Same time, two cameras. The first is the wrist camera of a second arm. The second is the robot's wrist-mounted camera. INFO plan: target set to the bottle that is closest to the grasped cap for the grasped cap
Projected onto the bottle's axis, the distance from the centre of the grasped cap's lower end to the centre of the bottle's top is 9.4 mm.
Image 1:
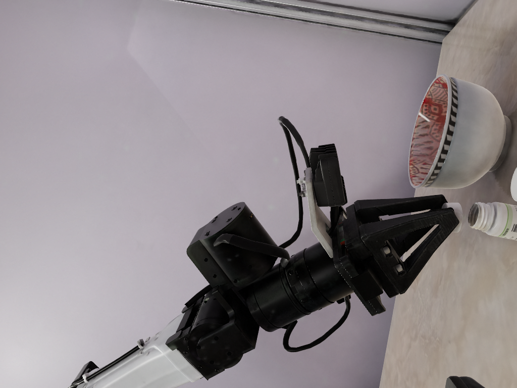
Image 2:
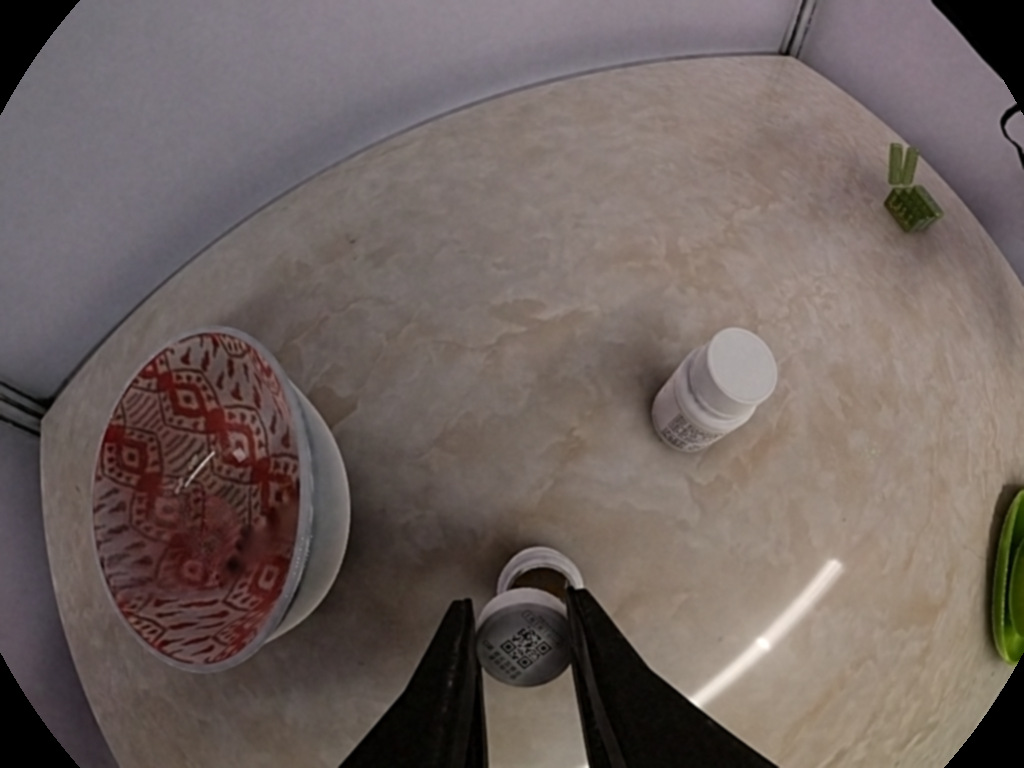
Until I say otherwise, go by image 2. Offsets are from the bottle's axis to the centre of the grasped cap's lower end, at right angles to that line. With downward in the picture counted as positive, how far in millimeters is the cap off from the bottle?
+8.0 mm

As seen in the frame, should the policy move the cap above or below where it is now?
Above

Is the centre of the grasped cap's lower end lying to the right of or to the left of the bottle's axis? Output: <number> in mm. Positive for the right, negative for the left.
-4.8

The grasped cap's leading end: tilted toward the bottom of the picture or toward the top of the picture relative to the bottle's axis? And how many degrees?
Up, 9°

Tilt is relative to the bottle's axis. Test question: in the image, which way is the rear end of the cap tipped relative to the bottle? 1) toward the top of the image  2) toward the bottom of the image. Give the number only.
2

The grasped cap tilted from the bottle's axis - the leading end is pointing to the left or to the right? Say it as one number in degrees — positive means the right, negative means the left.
-2
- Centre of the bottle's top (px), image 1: (473, 215)
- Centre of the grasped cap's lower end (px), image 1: (457, 217)
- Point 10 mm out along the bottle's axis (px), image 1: (461, 212)
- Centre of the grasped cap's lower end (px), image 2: (525, 631)
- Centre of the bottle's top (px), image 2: (541, 598)
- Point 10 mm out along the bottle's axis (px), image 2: (542, 604)
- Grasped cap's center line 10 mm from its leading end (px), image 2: (525, 645)
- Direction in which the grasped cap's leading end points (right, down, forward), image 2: [0.01, 0.22, 0.98]
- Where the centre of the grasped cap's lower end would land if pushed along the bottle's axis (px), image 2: (525, 623)
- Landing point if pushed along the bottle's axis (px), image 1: (468, 219)

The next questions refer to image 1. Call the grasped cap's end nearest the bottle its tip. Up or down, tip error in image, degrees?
Up 9°

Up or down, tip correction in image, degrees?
Down 9°
